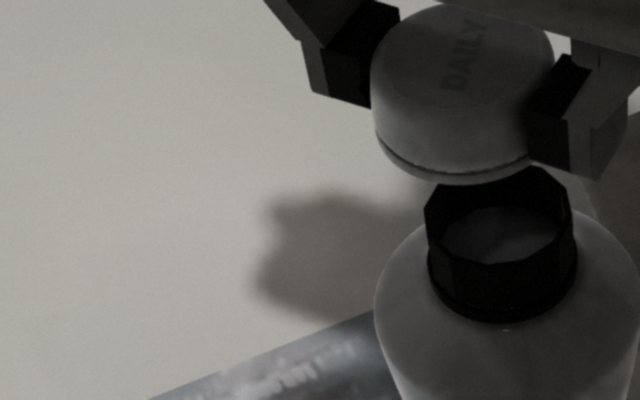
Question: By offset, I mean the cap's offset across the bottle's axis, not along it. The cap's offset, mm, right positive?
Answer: -4.2 mm
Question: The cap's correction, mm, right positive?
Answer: 4.2 mm
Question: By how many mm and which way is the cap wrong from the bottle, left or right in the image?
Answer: 4.2 mm left
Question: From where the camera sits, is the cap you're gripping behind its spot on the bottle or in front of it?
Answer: In front
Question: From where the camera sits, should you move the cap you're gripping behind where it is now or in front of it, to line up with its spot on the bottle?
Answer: Behind
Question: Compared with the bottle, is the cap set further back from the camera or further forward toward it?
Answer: Further forward
